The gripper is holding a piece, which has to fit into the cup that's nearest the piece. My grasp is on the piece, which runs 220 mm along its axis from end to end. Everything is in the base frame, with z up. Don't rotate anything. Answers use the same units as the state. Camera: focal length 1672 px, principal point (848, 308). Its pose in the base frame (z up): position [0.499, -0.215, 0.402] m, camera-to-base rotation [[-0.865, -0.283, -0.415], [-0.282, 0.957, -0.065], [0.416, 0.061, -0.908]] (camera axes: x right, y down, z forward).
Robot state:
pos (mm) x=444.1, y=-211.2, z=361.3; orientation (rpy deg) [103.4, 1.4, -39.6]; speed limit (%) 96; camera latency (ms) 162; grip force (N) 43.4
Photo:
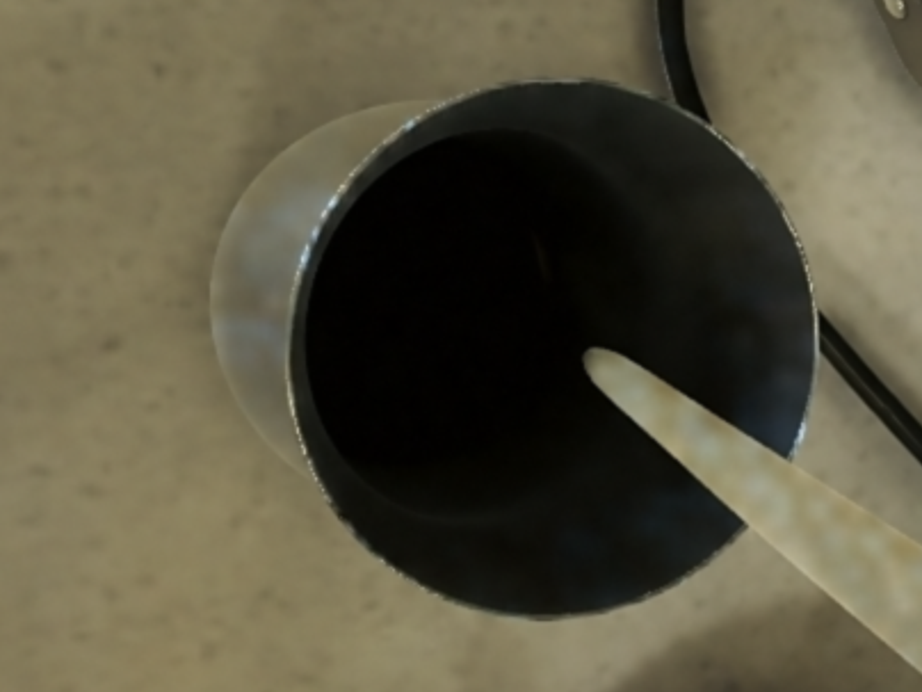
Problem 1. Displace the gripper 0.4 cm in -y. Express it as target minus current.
x=0.0, y=-4.0, z=0.0

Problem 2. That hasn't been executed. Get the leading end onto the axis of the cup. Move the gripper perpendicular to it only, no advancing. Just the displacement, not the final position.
x=-0.2, y=0.0, z=0.0
